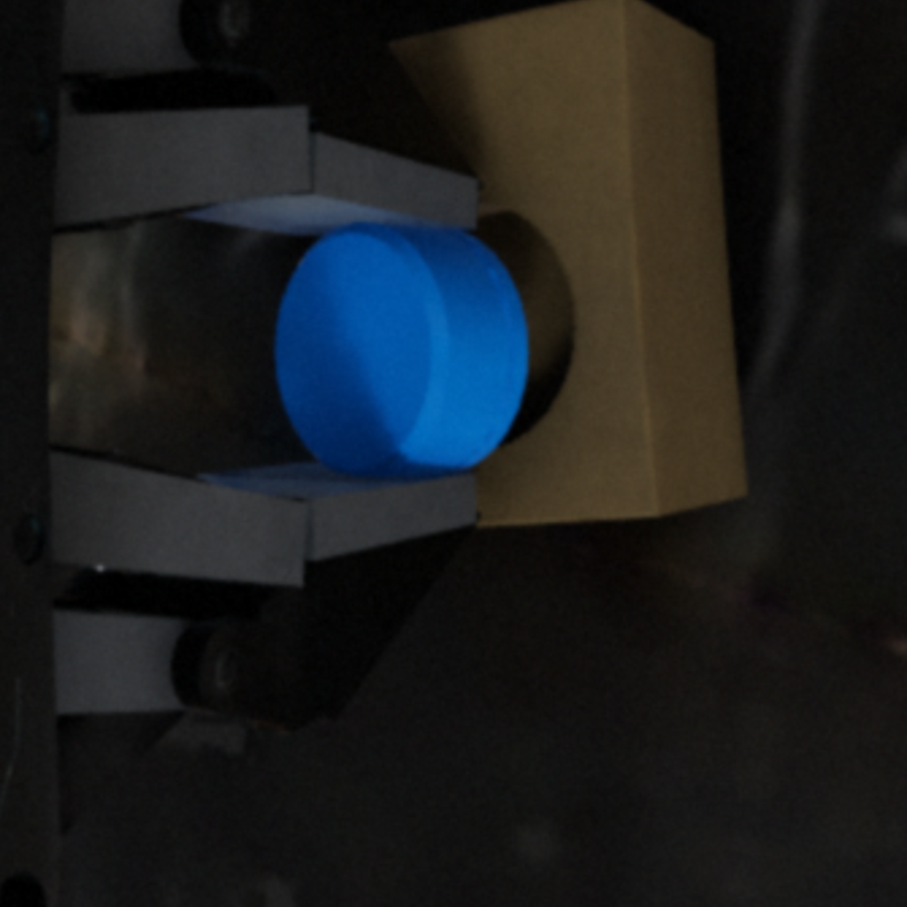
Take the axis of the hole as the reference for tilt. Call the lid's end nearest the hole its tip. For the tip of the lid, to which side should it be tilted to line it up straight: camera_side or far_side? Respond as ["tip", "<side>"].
["tip", "far_side"]
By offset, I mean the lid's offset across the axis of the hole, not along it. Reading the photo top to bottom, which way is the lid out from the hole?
Toward the bottom
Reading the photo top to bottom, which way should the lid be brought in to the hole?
Toward the top
